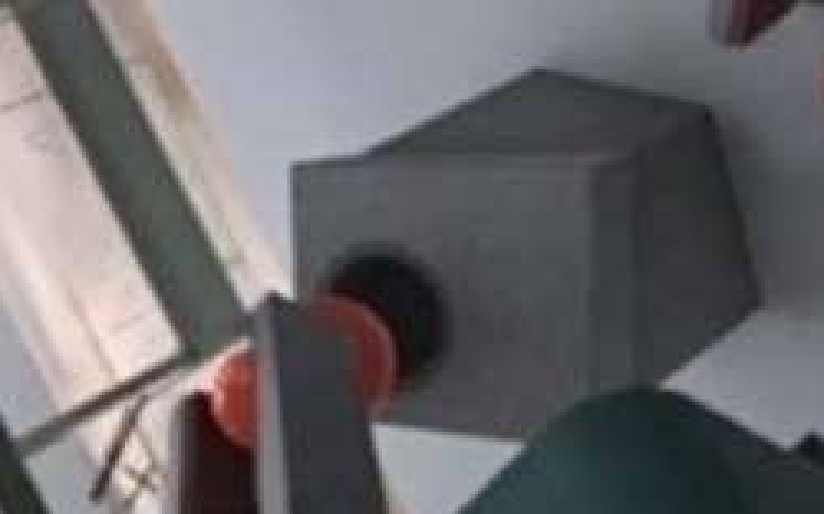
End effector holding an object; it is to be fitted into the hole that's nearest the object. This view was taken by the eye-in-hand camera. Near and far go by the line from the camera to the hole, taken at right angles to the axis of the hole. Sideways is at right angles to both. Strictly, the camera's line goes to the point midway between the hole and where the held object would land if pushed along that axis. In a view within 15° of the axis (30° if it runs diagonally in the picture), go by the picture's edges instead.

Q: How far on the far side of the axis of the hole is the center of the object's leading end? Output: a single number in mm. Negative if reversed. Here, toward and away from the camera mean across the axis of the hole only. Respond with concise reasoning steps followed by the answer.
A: Leading end at [346, 354], hole at [381, 318]
Gap along the axis ≈ 8.6 mm
Pushed straight in, it lands at [366, 344]
Its miss has a component of 25.4 px farther from the camera
Scale that way ≈ 4.15 px/mm
Offset = 25.4 / 4.15 = 6.1 mm
Answer: 6.1

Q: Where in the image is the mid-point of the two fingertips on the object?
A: [260, 371]

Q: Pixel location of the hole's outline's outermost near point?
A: [433, 292]

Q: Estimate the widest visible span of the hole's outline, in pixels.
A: 131 px

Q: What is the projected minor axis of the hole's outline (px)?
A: 113 px

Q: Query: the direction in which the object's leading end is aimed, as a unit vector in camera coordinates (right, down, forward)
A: [0.44, -0.06, 0.90]

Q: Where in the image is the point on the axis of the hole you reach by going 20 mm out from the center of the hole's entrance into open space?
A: [334, 341]

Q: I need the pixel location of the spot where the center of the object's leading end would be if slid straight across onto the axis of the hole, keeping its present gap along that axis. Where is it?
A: [362, 328]

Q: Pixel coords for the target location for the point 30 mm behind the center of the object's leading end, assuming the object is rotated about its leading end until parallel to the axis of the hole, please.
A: [264, 397]
